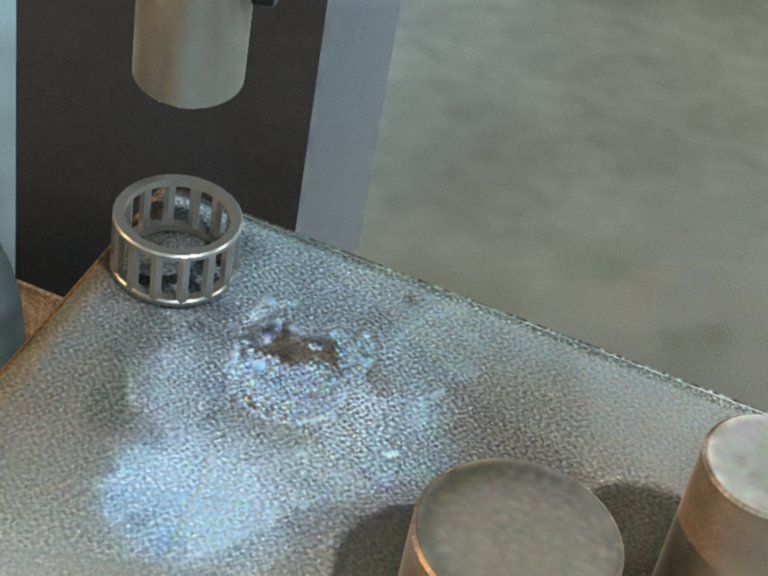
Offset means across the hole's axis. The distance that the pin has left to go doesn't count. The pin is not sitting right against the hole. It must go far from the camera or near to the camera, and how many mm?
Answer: Far from the camera, by 2.2 mm.
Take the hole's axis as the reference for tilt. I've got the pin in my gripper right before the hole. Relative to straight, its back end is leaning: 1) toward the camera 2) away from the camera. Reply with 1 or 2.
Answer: 1
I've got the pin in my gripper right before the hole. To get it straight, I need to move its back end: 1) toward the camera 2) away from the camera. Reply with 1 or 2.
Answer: 2
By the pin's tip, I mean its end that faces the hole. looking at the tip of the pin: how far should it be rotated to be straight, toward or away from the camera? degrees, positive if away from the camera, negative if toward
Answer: -4°
